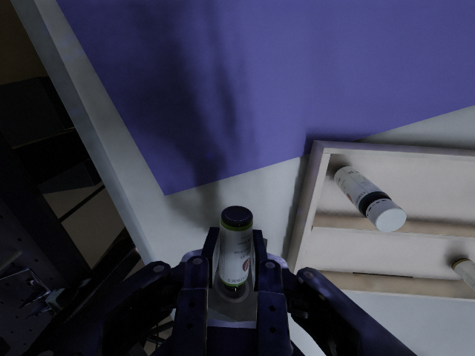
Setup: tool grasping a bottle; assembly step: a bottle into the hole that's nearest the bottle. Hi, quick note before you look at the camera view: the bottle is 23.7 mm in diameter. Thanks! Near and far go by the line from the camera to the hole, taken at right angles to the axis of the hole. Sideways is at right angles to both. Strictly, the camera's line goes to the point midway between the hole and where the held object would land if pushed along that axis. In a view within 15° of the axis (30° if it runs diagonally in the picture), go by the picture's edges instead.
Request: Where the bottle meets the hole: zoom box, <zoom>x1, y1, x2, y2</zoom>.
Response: <zoom>190, 190, 330, 330</zoom>
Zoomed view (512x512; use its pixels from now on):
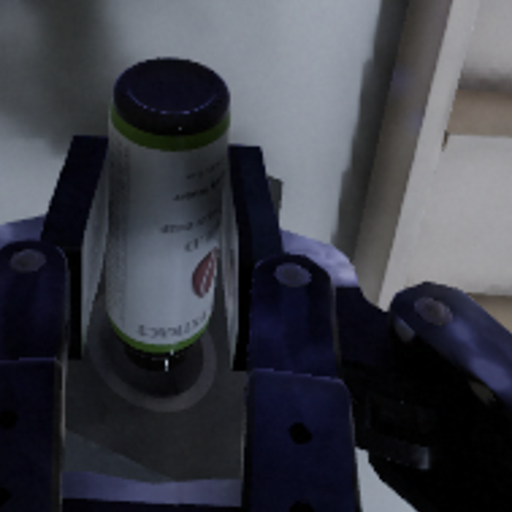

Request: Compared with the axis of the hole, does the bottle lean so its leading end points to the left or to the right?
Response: right

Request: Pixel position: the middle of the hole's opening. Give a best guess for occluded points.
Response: (151, 342)

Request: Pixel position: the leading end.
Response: (156, 339)

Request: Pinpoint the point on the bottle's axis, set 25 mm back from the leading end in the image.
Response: (161, 259)

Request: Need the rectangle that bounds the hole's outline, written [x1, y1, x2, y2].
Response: [98, 294, 203, 397]

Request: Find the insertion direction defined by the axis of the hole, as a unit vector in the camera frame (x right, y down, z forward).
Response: [-0.35, 0.84, 0.41]

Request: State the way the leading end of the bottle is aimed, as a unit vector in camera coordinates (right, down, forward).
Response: [-0.05, 0.90, 0.42]

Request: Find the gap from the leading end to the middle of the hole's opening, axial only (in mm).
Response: 3.8

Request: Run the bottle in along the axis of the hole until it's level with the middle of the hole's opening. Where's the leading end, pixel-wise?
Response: (151, 350)

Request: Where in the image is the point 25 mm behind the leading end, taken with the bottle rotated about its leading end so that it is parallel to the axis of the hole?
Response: (196, 266)
